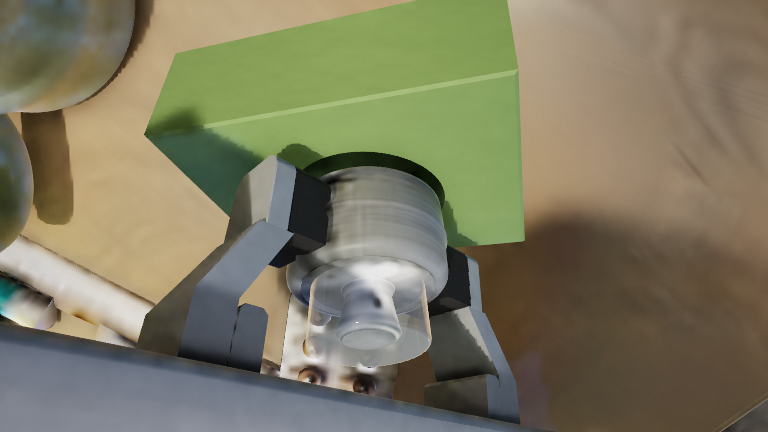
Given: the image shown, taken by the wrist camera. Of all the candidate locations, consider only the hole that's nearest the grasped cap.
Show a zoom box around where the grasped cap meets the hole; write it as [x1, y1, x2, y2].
[200, 110, 520, 430]
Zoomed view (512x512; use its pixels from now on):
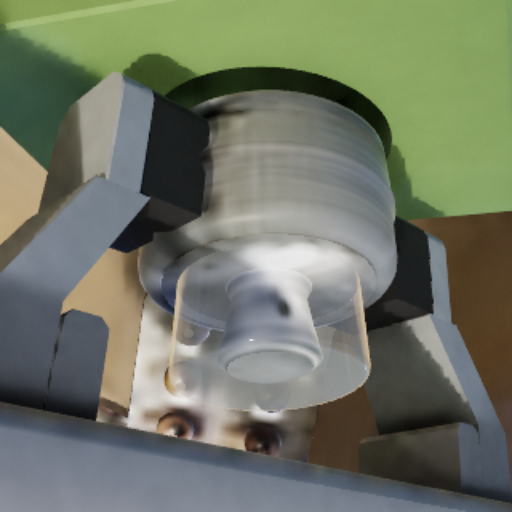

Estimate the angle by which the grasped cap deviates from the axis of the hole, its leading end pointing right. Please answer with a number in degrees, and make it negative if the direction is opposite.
-4.2

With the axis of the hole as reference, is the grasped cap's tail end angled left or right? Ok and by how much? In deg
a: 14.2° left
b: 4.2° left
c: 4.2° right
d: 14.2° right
c

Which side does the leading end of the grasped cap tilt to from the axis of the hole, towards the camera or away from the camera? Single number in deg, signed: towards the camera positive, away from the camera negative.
-4.2

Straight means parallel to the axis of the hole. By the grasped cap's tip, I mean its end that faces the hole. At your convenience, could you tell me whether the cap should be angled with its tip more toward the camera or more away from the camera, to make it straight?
Toward
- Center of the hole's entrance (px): [270, 143]
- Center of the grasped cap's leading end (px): [267, 164]
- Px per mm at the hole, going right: 5.8
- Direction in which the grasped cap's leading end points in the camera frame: [-0.04, -0.82, 0.58]
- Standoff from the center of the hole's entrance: 4.6 mm
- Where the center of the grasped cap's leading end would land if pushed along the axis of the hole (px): [268, 141]
